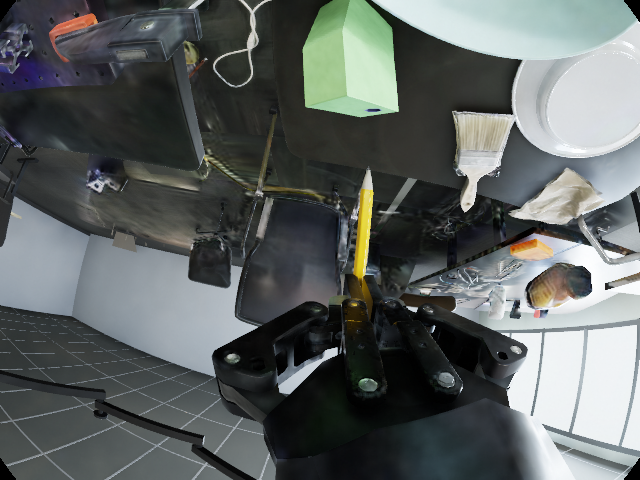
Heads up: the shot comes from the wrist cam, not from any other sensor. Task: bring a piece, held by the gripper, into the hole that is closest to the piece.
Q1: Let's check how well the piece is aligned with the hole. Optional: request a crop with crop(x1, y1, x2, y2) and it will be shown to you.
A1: crop(300, 90, 440, 230)
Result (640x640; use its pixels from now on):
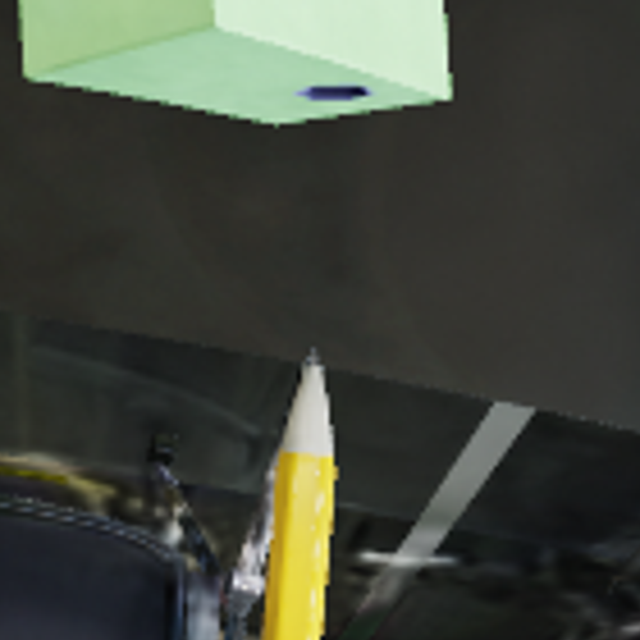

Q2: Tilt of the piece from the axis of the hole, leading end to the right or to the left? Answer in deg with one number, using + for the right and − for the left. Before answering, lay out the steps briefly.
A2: Leading end at (314, 346)
30 mm back along its center line: (296, 579)
If it were straight, that would be at (319, 580)
The difference has a component of 23.0 px to the left
At about 7.72 px/mm, that's 23.0 / 7.72 = 3.0 mm
Its back end leans asin(3.0 / 30) = 6° that way, so its leading end points to the right
Answer: 6

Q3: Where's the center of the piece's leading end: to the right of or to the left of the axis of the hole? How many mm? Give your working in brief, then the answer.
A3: Leading end at (314, 346), hole at (334, 92)
Gap along the axis ≈ 33.5 mm
Pushed straight in, it lands at (302, 86)
Its miss has a component of 32.0 px to the left
Scale that way ≈ 7.87 px/mm
Offset = 32.0 / 7.87 = 4.1 mm
Answer: 4.1 mm left
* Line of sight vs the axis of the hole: 78 degrees
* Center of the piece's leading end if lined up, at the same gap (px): (346, 346)
